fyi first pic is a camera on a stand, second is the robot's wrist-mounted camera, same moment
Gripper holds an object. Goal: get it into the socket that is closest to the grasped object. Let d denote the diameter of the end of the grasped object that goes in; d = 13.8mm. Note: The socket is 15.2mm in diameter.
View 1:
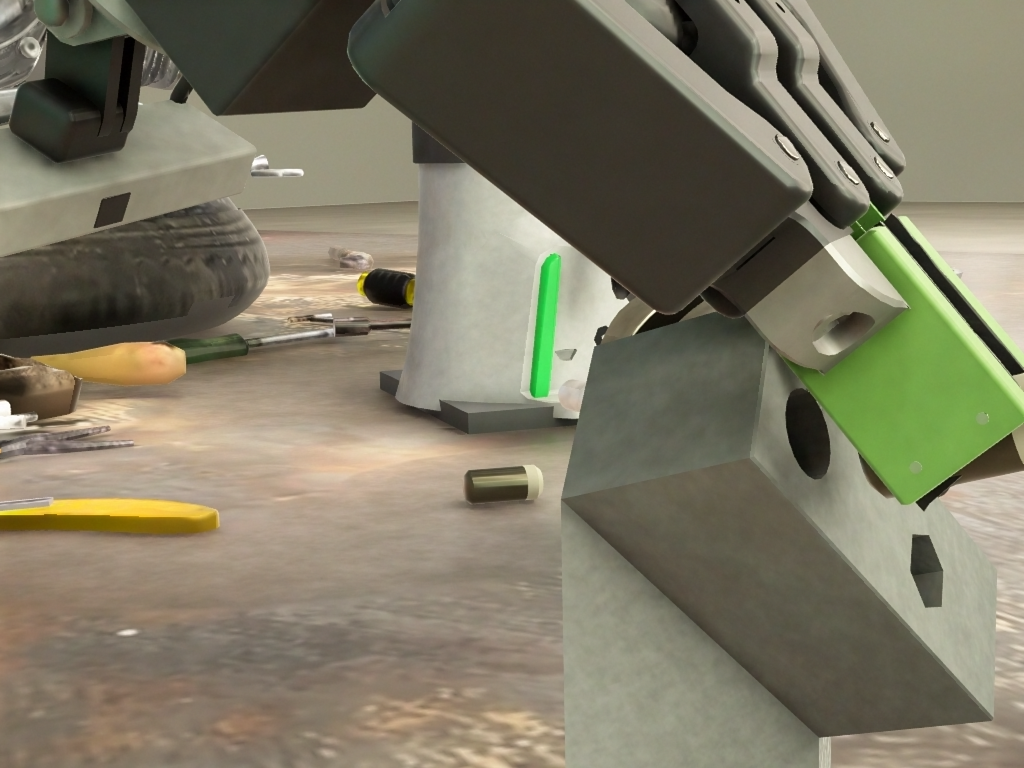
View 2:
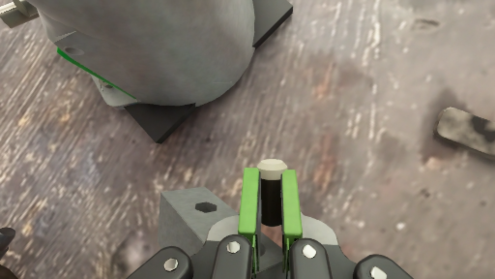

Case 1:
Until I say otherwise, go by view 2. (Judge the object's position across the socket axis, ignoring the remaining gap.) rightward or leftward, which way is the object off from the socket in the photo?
rightward

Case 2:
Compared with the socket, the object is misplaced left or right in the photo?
Right

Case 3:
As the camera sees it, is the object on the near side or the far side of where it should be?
the far side

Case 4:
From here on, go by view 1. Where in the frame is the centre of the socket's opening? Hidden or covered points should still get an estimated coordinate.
(808, 433)

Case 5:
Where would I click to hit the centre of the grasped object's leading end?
(867, 456)

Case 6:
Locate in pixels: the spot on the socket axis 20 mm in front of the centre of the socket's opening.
(923, 407)

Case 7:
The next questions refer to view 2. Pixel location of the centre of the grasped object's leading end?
(272, 221)

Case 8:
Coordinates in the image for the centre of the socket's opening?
(249, 247)

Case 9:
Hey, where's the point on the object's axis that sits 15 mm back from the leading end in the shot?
(272, 191)

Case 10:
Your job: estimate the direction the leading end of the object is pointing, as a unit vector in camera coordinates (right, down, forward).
[0.01, 0.99, 0.15]

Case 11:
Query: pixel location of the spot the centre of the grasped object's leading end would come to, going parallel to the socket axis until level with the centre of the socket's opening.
(268, 245)

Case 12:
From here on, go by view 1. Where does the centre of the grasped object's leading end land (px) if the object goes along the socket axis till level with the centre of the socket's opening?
(794, 472)

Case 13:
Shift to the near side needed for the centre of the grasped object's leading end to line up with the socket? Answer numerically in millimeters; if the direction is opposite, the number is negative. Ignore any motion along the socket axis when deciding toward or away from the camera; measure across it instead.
-8

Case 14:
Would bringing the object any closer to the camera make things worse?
Yes
